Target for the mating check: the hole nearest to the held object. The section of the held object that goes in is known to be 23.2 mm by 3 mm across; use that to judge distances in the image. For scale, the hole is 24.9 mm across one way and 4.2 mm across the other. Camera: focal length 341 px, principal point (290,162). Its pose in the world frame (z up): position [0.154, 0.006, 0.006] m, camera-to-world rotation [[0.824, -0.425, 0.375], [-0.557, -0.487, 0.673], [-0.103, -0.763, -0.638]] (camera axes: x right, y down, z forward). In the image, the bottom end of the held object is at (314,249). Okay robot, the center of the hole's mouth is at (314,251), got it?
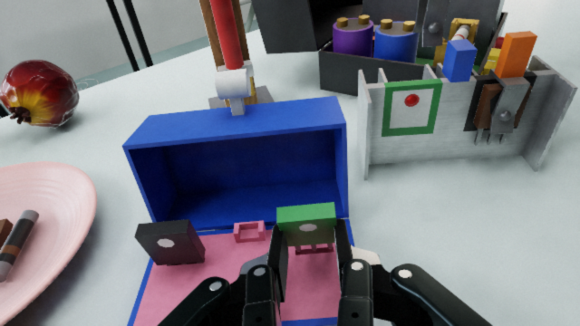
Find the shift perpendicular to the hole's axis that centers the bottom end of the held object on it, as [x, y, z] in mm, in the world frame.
[-0.3, 0.1, 0.0]
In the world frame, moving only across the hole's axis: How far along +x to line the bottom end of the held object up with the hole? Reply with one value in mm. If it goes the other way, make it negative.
-0.3
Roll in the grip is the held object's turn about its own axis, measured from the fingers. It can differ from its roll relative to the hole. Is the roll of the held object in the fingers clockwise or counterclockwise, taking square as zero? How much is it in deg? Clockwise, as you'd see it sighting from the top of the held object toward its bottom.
counterclockwise, 1 degree
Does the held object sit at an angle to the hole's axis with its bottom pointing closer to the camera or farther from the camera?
farther
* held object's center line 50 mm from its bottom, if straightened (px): (309,194)
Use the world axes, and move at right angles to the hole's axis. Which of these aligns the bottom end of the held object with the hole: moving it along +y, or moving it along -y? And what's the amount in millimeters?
+y, 0.1 mm
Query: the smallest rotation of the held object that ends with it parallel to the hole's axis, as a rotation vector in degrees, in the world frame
[-11, 11, 0]
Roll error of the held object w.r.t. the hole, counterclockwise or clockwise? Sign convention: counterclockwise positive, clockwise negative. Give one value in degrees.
-2
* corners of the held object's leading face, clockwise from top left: (297,249), (331,246), (332,249), (298,252)
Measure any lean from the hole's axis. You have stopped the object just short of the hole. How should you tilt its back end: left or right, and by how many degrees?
Right, 3°
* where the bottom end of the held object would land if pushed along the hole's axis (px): (314,250)
